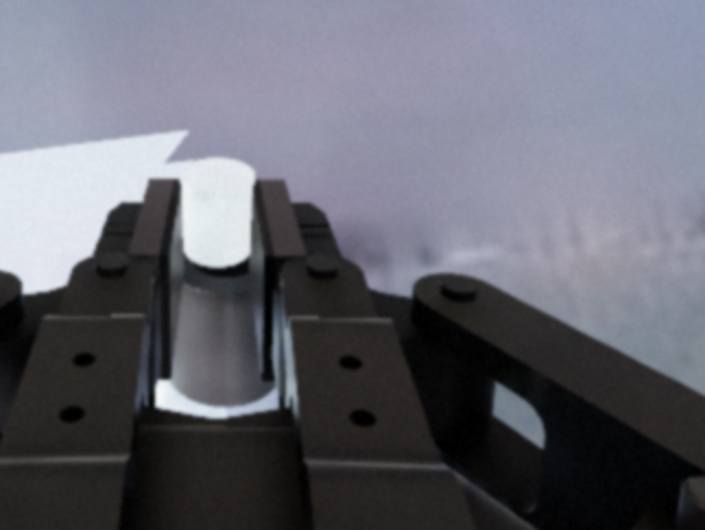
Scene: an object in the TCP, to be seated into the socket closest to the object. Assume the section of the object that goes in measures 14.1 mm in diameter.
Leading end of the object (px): [217, 250]
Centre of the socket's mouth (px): [225, 257]
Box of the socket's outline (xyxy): [189, 239, 260, 277]
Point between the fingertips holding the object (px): [216, 238]
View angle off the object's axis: 58 degrees
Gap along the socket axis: 7 mm
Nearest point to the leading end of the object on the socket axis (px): [225, 230]
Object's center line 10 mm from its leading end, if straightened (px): [218, 206]
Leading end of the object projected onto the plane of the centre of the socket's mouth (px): [216, 278]
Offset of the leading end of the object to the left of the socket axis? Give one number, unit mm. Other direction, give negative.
2
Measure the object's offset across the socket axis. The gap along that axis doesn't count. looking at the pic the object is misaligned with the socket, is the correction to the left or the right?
to the right
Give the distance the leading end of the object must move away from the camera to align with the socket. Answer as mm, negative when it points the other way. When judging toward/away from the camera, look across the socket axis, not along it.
8
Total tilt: 1 degree
